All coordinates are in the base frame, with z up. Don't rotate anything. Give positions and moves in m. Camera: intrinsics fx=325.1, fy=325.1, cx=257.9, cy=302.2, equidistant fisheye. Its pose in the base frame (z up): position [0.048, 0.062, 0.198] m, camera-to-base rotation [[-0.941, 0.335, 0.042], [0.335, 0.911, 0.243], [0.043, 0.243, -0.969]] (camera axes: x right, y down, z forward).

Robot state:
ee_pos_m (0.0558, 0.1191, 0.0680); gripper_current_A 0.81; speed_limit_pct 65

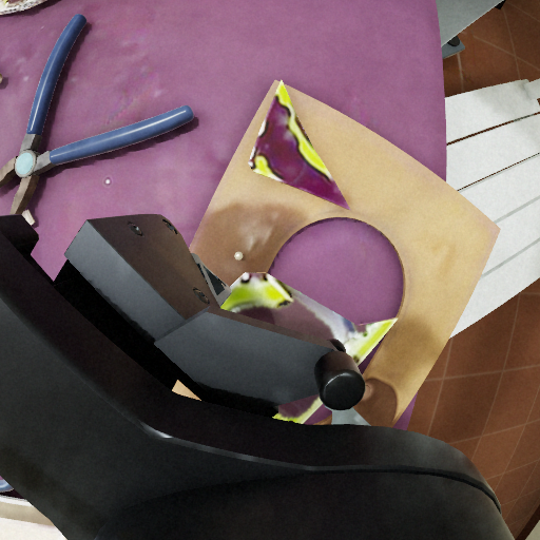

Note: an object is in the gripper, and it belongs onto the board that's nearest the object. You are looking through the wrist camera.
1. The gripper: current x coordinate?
0.0558 m
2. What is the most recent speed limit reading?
65%
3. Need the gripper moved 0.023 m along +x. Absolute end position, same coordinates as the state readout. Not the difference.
(0.0788, 0.1191, 0.0680)
